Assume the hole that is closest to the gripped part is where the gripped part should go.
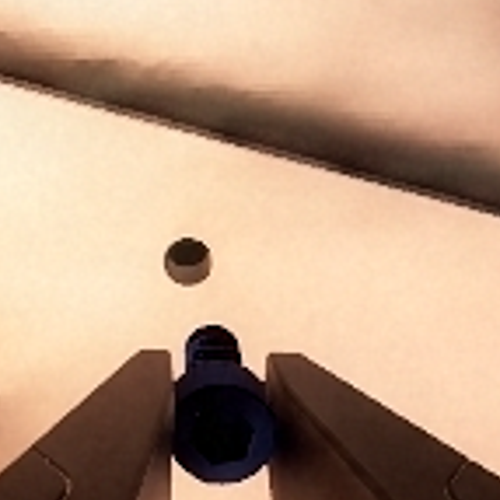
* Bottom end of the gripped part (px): [211, 349]
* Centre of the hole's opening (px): [188, 262]
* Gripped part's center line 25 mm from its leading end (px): [220, 423]
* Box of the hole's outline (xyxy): [163, 238, 212, 285]
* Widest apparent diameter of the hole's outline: 49 px
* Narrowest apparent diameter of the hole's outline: 47 px
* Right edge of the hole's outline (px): [212, 262]
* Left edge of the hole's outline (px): [163, 261]
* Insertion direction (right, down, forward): [0.06, -0.19, 0.98]
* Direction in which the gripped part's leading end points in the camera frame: [0.06, -0.19, 0.98]
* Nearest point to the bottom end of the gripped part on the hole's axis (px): [191, 319]
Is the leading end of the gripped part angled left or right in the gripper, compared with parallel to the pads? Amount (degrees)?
Right, 1 deg
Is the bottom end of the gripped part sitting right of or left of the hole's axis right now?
Right
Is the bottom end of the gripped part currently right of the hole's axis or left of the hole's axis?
Right
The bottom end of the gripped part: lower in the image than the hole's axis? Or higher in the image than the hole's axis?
Lower
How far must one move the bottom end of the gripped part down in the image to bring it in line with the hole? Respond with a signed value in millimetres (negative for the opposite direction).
-4.5
